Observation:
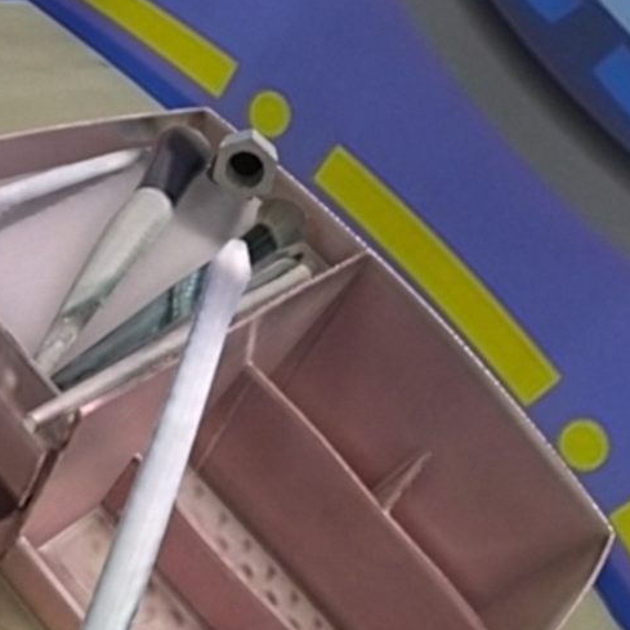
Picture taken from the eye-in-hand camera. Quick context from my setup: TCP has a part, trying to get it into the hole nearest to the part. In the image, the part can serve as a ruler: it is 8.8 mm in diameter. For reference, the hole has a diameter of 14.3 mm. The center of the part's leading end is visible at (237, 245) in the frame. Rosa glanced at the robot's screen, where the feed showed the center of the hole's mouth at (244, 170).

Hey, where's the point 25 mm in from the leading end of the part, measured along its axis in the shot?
(209, 330)

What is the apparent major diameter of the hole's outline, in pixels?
40

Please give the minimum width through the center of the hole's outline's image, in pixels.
38

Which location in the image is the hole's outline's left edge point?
(224, 168)

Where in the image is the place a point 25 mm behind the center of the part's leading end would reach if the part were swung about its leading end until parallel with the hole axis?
(232, 281)

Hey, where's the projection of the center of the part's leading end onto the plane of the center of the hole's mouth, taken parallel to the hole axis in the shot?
(246, 179)

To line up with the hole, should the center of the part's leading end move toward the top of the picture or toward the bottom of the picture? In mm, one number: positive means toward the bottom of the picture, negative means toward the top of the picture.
-3.3

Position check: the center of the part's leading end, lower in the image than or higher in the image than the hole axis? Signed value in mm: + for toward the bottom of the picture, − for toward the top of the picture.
3.3

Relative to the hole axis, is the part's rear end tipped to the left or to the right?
Left

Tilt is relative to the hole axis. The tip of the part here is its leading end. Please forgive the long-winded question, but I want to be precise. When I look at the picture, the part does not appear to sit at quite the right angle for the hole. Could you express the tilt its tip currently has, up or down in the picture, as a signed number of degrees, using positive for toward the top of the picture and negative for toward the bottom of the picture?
+26°

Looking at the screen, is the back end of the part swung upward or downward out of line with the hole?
downward
